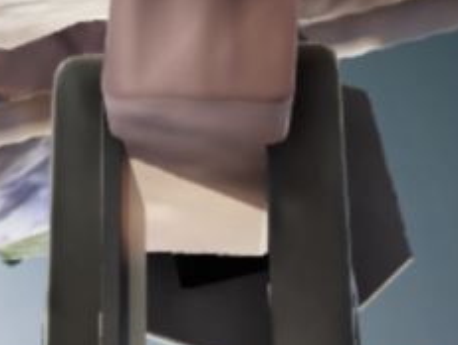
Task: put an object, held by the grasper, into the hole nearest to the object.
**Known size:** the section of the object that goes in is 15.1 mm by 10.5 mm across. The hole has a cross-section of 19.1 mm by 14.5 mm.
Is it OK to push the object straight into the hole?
No. Swing the object's back end 8° toward the bottom of the picture, pivoting on its leading end. Turn it 15° anticlockwise, as seen from its back end. Move the object 4.8 mm to the right. Then push it straight in.

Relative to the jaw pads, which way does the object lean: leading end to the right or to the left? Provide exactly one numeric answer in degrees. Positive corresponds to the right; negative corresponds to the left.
-2

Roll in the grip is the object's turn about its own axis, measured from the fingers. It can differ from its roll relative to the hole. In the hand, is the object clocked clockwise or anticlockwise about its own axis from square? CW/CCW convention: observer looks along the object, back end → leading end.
Clockwise
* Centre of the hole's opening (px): [246, 206]
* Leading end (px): [201, 209]
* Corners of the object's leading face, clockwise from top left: [138, 161], [270, 167], [268, 259], [132, 252]
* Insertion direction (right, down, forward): [0.06, 0.28, 0.96]
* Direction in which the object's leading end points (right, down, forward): [0.06, 0.41, 0.91]
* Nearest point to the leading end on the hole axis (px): [246, 203]
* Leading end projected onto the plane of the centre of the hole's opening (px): [202, 212]
